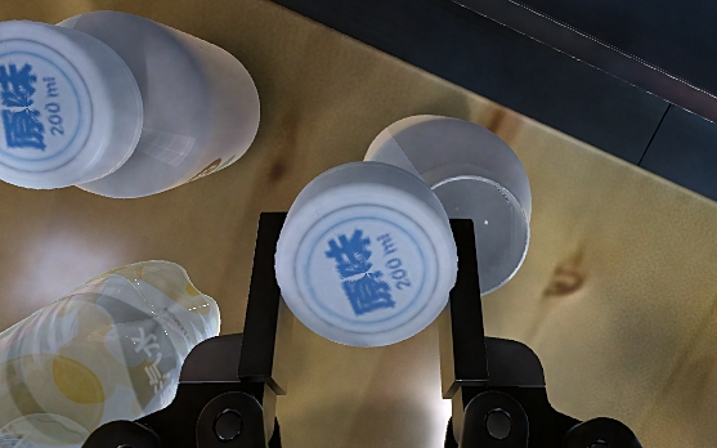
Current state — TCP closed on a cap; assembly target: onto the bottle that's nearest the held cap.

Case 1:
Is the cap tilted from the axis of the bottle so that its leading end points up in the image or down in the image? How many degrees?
Up, 9 degrees
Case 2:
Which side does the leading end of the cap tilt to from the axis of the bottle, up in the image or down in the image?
Up
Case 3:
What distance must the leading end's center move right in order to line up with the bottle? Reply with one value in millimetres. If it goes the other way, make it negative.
24.7
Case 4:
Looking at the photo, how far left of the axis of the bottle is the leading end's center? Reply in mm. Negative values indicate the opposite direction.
24.7
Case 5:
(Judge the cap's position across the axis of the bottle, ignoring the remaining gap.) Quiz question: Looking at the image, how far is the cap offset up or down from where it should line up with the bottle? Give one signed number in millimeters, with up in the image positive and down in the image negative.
+0.9 mm
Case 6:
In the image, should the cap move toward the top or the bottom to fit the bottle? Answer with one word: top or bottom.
bottom
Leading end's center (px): (367, 240)
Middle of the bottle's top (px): (465, 237)
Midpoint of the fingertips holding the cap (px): (367, 231)
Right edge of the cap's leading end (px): (449, 240)
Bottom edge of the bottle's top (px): (462, 299)
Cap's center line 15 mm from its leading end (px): (366, 268)
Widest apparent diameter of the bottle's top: 131 px
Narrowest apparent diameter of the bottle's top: 125 px
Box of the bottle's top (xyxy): [399, 172, 530, 298]
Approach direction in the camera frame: [-0.01, -0.20, 0.98]
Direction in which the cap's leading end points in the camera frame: [-0.01, -0.35, 0.94]
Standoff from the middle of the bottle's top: 6.0 mm
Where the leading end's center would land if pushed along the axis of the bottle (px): (367, 234)
